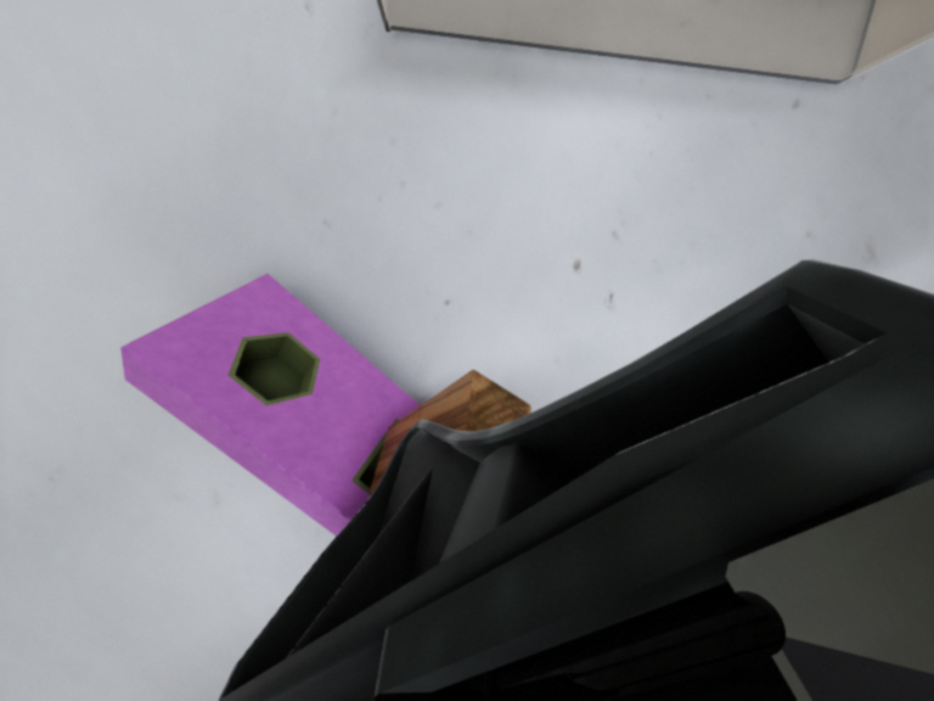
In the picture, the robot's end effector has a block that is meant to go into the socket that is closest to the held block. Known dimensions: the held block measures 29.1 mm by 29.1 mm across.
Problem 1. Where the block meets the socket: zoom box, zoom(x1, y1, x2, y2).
zoom(320, 330, 580, 590)
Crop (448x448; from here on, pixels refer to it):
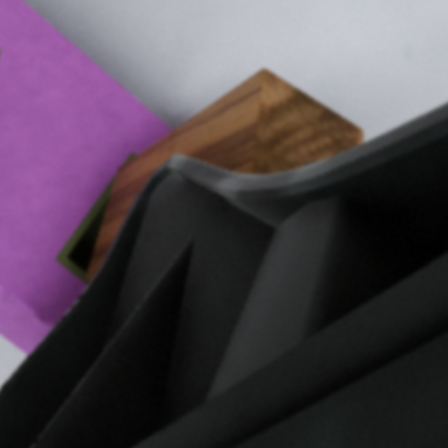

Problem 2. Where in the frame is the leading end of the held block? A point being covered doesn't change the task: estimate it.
[151, 241]

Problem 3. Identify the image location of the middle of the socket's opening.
[149, 243]

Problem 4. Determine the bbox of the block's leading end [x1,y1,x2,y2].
[83, 167, 206, 319]

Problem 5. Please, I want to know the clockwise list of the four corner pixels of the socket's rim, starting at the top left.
[134, 160], [217, 231], [165, 335], [66, 257]

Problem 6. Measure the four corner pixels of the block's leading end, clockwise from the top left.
[117, 167], [206, 210], [188, 319], [83, 281]

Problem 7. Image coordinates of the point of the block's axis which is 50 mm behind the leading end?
[284, 174]

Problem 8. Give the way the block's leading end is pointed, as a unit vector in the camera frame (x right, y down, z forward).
[-0.64, 0.48, 0.60]

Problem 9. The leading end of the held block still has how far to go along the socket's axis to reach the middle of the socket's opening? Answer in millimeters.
1.4 mm

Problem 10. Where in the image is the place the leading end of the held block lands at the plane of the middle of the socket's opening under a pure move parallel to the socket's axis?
[149, 243]

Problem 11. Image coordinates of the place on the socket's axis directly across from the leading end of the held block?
[151, 241]

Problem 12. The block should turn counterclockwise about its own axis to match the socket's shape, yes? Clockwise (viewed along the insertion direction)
No

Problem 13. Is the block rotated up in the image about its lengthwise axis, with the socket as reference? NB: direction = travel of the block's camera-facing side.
No

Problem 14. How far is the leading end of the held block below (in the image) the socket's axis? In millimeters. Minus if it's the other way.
0.1

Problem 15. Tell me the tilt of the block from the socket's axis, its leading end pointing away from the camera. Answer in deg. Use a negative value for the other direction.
-4

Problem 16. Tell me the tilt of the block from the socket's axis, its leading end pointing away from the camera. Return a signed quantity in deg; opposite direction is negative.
-4

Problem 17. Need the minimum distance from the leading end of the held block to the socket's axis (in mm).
0.1 mm
